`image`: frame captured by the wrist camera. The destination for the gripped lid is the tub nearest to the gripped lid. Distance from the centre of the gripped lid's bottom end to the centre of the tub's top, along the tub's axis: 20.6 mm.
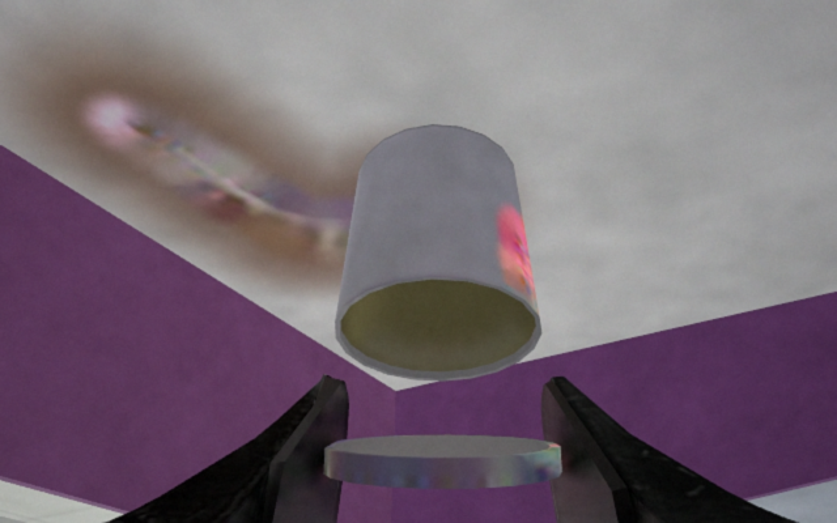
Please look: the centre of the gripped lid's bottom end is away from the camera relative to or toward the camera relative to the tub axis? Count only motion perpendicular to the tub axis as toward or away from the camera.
away
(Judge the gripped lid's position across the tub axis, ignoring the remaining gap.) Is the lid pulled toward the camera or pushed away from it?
pushed
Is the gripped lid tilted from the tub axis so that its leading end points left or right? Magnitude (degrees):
0 degrees
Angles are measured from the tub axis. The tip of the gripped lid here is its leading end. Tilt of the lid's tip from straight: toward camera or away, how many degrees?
Toward, 26°
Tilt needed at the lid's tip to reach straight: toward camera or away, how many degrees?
Away, 26°
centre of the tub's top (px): (437, 335)
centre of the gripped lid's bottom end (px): (441, 444)
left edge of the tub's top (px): (371, 335)
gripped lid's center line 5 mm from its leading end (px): (441, 470)
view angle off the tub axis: 60 degrees
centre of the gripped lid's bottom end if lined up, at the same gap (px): (438, 428)
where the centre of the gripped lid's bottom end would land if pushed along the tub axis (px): (440, 354)
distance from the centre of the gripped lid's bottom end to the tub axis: 9 mm
